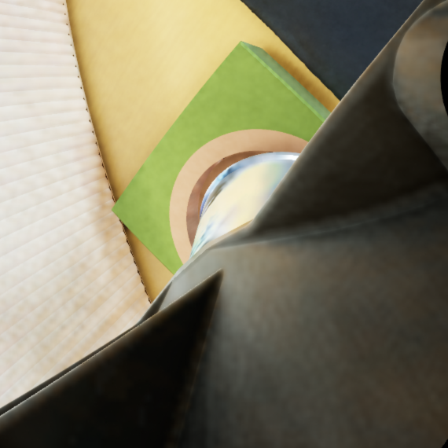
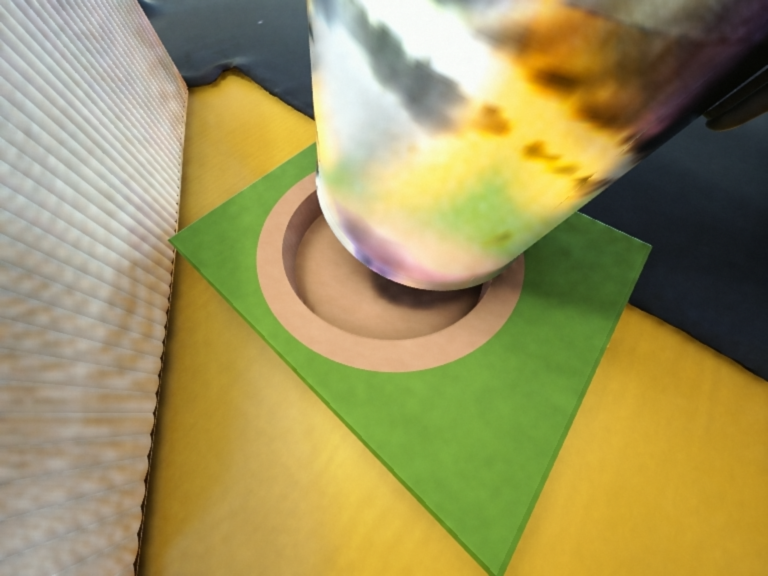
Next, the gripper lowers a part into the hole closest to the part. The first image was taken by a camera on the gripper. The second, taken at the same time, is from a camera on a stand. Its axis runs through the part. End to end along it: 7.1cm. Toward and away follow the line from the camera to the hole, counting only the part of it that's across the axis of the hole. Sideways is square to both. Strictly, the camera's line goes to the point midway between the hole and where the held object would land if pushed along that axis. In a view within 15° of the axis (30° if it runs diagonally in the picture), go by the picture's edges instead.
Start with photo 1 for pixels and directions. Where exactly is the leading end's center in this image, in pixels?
(289,234)
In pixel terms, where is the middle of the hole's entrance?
(265,236)
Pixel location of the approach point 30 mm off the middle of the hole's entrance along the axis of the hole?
(242,269)
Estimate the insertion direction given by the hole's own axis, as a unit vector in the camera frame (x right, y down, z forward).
[0.19, -0.20, 0.96]
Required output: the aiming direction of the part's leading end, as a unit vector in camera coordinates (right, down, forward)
[0.06, -0.44, 0.90]
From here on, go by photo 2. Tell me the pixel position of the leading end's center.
(428,184)
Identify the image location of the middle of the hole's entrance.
(386,237)
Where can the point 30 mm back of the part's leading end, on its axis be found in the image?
(474,79)
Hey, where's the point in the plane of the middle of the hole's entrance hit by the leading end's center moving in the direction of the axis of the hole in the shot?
(423,217)
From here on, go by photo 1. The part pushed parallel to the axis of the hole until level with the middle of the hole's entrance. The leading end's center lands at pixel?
(296,221)
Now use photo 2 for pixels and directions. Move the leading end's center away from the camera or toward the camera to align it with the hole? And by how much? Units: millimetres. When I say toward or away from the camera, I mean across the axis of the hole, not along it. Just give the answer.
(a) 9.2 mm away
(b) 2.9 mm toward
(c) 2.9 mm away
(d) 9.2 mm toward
d
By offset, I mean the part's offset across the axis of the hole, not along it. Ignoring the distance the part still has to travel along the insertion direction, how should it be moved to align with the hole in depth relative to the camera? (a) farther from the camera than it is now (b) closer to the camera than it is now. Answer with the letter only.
b
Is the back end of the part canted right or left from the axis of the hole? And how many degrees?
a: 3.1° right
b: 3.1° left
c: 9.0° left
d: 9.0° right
d
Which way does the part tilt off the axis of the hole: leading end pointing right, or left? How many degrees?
Left, 9.0°
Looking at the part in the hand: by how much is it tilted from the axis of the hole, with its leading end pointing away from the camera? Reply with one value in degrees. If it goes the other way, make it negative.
+13.2
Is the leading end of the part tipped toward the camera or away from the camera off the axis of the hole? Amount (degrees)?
Away, 13.2°
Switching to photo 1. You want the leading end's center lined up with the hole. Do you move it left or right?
Left
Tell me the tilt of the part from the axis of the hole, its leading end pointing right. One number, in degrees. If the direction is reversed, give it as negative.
-13.2
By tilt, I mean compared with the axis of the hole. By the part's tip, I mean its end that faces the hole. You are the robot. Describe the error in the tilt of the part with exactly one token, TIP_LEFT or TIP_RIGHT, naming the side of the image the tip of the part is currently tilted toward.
TIP_LEFT
